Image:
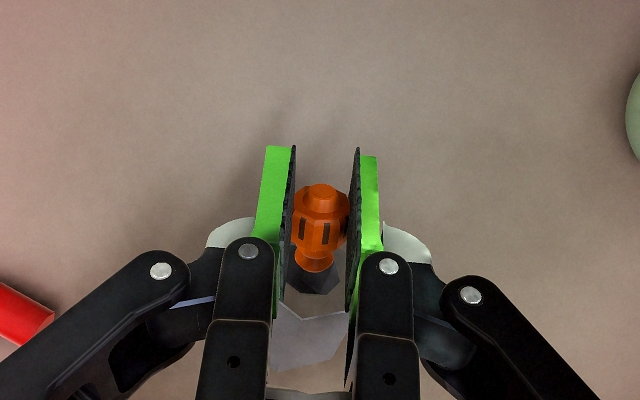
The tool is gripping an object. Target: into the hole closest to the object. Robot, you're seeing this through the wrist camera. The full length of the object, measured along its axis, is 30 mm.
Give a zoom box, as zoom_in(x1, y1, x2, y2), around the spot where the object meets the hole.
zoom_in(210, 150, 420, 360)
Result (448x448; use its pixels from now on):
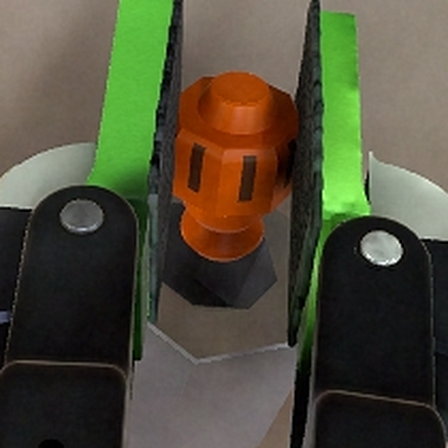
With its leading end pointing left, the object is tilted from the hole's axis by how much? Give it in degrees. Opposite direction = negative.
-12
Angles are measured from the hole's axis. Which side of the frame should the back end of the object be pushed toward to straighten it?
Right
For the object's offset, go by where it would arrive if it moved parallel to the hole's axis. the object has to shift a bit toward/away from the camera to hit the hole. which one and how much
away, 3 mm
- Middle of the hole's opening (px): (209, 254)
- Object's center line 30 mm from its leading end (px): (240, 87)
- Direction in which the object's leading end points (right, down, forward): [-0.10, 0.80, 0.59]
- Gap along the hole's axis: 7 mm
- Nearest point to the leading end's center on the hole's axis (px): (221, 226)
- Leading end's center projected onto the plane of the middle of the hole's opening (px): (207, 268)
